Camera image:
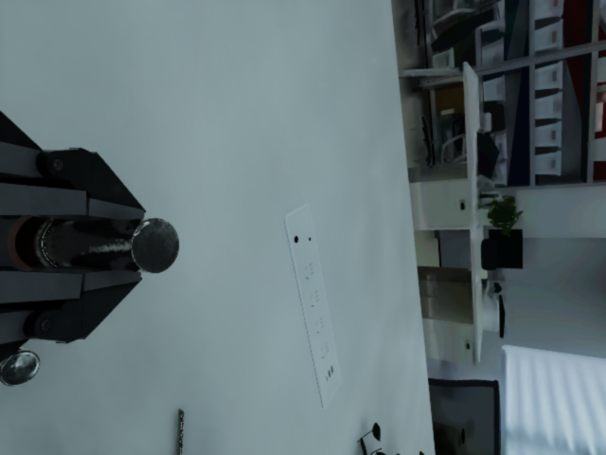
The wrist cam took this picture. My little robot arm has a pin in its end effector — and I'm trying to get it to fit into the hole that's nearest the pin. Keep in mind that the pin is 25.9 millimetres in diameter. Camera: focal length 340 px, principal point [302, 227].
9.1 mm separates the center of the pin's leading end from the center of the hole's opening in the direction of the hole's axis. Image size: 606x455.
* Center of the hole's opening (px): [51, 241]
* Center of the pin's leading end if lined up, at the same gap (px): [61, 242]
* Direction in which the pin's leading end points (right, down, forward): [-0.86, 0.01, 0.51]
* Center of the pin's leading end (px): [66, 243]
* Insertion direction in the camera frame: [-0.85, 0.01, 0.52]
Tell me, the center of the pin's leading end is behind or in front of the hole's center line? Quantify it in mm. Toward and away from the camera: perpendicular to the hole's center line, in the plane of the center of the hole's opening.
Behind, 2.2 mm
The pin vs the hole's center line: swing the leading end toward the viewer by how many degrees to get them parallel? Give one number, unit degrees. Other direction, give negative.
-1
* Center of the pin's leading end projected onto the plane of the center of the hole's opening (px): [56, 242]
